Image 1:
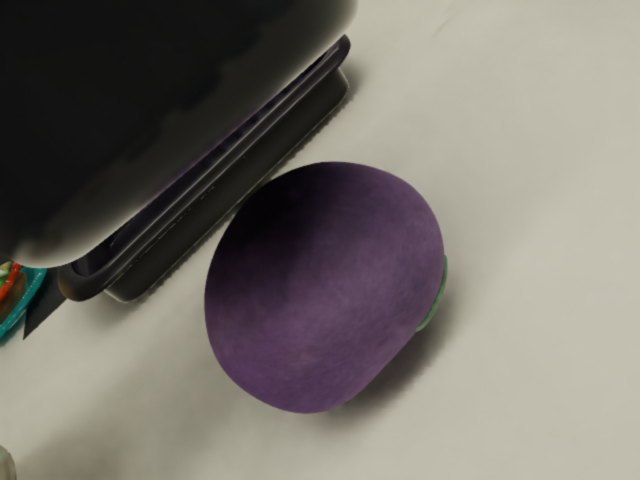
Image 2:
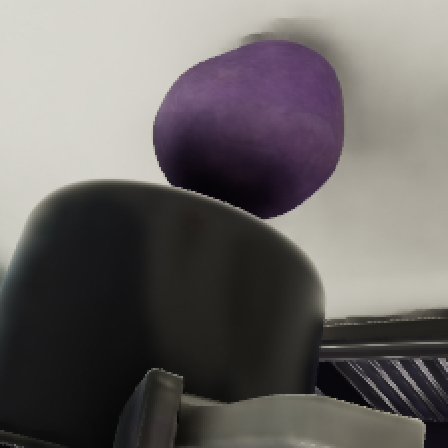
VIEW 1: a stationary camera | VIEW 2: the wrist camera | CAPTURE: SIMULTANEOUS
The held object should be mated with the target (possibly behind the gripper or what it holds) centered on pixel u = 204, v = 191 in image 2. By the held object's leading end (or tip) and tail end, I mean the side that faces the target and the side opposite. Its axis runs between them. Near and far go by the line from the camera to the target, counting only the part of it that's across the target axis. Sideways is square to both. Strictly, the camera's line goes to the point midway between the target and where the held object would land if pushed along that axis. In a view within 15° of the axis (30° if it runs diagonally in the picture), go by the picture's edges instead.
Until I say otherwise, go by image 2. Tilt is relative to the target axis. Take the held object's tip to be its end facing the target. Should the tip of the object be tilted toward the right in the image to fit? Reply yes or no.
yes
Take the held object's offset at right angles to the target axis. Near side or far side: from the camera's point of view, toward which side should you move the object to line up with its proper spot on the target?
Near side
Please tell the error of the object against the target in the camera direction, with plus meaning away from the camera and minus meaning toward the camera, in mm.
+4.1 mm
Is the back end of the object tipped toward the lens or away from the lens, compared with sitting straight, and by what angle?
Away from the lens, 10°
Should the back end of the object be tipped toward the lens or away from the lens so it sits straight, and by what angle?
Toward the lens, 10°
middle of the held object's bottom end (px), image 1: [215, 141]
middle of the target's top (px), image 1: [262, 205]
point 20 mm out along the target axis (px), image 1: [213, 154]
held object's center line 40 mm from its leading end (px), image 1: [101, 9]
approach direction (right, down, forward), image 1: [0.56, 0.62, 0.55]
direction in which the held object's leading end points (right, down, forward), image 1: [0.62, 0.73, 0.29]
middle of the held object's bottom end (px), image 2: [180, 241]
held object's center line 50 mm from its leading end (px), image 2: [141, 378]
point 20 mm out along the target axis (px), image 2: [180, 232]
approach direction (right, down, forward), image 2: [0.39, -0.81, 0.44]
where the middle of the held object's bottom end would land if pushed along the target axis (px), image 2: [205, 199]
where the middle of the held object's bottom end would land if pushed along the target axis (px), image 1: [265, 195]
